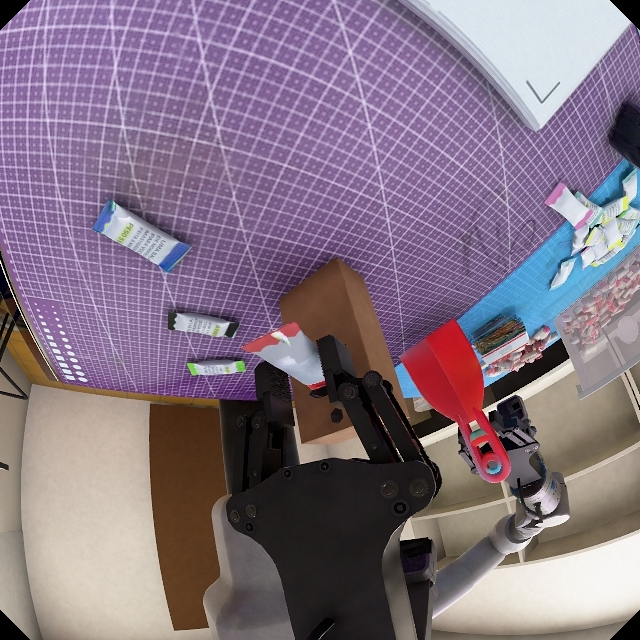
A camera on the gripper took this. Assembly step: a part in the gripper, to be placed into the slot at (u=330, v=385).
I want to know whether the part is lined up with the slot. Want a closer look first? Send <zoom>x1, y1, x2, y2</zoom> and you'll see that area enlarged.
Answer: <zoom>190, 250, 420, 480</zoom>
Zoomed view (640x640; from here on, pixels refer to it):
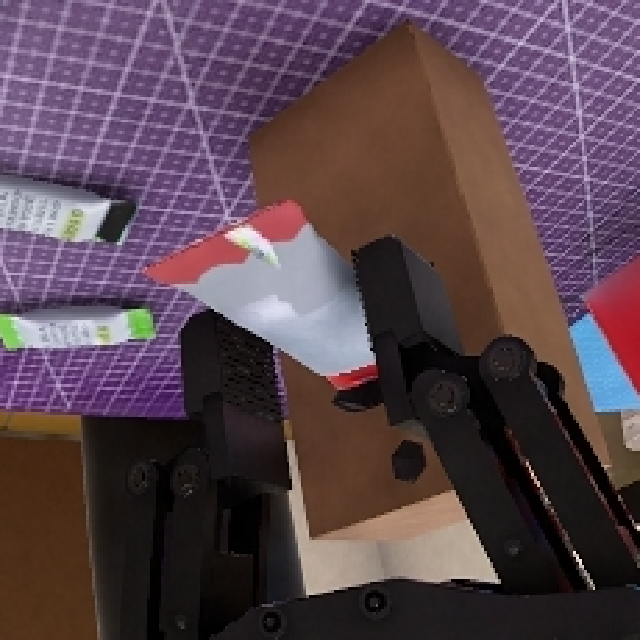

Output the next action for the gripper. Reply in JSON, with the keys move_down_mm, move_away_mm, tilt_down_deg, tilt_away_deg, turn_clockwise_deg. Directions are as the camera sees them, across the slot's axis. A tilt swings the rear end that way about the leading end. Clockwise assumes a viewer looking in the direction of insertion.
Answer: {"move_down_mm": 2.2, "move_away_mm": 7.3, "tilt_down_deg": 10, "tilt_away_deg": 8, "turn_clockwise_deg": 0}

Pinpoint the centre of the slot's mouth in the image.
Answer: (390, 377)

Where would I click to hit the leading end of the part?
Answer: (397, 368)

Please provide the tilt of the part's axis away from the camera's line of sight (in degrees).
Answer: 32 degrees

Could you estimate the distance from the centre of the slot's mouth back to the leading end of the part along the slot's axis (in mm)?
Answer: 8 mm

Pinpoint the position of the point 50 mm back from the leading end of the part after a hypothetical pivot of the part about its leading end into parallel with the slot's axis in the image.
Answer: (209, 316)

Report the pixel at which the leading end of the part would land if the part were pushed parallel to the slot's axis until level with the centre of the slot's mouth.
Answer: (419, 374)

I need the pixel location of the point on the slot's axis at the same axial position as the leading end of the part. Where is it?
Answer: (368, 372)
